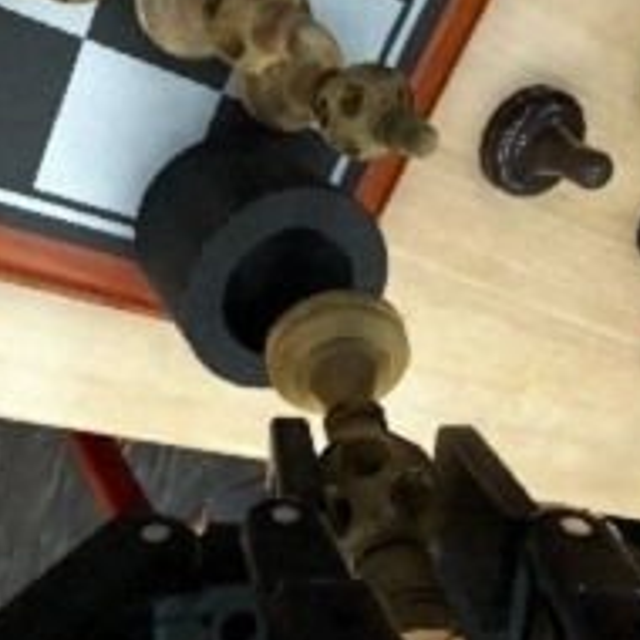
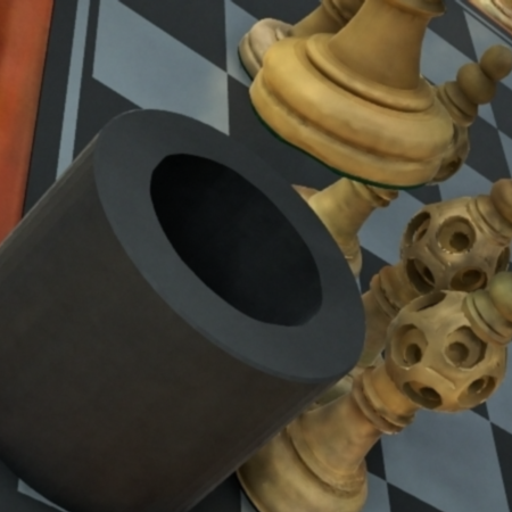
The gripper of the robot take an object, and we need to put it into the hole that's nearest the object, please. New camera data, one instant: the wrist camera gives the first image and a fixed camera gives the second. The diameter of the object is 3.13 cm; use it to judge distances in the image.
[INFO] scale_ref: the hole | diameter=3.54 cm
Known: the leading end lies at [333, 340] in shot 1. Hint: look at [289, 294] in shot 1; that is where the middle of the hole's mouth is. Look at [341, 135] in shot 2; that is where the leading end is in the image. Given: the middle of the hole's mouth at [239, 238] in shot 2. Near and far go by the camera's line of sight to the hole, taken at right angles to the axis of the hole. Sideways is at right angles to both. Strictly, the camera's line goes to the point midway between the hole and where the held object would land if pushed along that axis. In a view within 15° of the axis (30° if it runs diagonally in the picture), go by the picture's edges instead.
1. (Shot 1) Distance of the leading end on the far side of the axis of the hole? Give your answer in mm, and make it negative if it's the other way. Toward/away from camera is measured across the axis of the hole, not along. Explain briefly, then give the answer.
Shot 1: leading end at [333, 340], hole at [289, 294]
Shot 2: leading end at [341, 135], hole at [239, 238]
Let g be the gap along the axis, d the offset away from shot 1's camera, and s the offset to the right in shot 1
s ≈ -0.1 mm
In shot 1 it looks 14.3 mm out along the axis: 0.6 g + 0.8 d = 14.3
In shot 2 it looks 22.1 mm out along the axis: 0.88 g - 0.48 d + 0.02 s = 22.1
Solving: g = 24.7 mm, d = -0.7 mm
Final answer: -0.7
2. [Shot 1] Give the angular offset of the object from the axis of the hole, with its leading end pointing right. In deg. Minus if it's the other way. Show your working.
Leading end at [333, 340]
50 mm back along its center line: [383, 525]
If it were straight, that would be at [463, 475]
The difference has a component of 92.7 px left
At about 5.62 px/mm, that's 92.7 / 5.62 = 16.5 mm
Its tail end leans asin(16.5 / 50) = 19° that way, so its leading end points right
Final answer: 19
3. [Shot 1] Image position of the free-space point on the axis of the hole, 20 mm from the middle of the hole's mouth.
[326, 331]
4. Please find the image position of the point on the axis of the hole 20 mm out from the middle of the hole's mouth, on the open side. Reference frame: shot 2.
[320, 158]
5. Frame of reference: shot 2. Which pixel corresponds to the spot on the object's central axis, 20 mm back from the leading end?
[395, 19]
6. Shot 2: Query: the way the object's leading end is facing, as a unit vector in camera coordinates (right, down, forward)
[-0.37, 0.81, 0.46]
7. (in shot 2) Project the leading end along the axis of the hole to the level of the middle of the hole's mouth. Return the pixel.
[240, 236]
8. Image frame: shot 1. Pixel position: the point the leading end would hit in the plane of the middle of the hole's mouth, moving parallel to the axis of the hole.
[287, 292]
